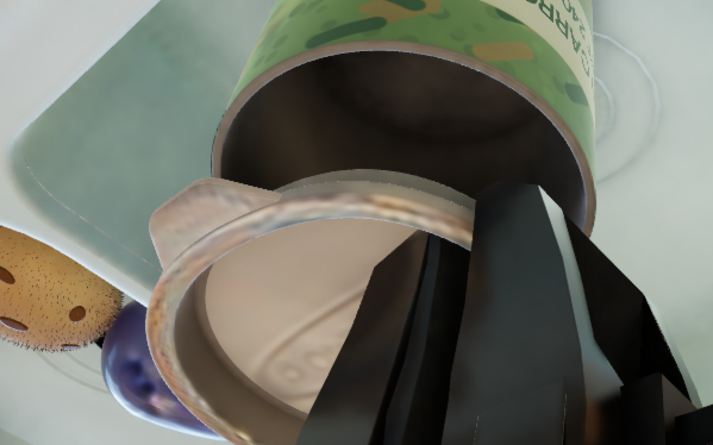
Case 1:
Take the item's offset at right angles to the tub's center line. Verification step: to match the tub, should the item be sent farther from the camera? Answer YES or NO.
NO

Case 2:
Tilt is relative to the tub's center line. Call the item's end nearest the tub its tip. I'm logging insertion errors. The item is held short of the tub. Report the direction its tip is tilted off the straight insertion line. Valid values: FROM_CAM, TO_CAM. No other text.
FROM_CAM

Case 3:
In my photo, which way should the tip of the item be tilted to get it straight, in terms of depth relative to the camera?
Toward the camera

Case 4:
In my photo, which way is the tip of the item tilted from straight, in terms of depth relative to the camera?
Away from the camera
